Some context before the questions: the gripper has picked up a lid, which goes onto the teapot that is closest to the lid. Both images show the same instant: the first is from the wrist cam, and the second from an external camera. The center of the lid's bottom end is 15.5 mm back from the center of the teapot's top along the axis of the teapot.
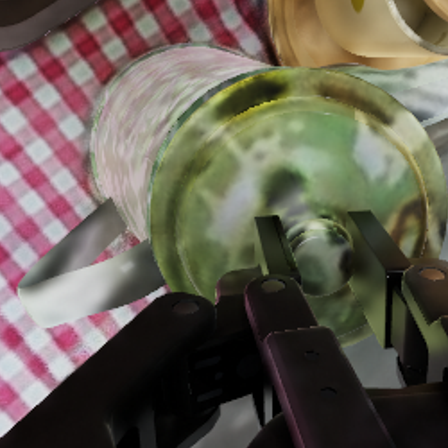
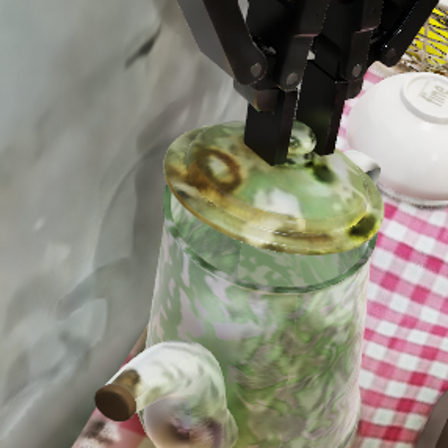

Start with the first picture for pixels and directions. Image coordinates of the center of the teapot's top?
(284, 210)

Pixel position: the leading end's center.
(299, 219)

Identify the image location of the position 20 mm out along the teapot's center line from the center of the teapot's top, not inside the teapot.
(304, 224)

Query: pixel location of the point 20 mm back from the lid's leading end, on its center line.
(310, 244)

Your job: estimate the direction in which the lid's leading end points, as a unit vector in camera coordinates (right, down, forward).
[-0.07, -0.31, 0.95]

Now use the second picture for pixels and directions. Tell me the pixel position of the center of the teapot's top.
(274, 211)

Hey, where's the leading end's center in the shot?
(278, 189)

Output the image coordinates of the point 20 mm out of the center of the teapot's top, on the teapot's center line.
(278, 182)

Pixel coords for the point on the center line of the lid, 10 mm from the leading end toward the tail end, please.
(281, 171)

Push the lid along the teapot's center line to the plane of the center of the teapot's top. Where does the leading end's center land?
(275, 211)

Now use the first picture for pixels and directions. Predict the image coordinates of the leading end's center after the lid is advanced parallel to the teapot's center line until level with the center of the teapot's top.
(284, 209)

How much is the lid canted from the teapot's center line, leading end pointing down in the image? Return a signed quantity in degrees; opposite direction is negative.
-7

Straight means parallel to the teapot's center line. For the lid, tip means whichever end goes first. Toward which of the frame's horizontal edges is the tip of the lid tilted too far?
Toward the top edge

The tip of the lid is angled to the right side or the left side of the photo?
It is angled to the right side.

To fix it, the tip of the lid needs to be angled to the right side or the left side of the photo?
It needs to be angled to the left side.
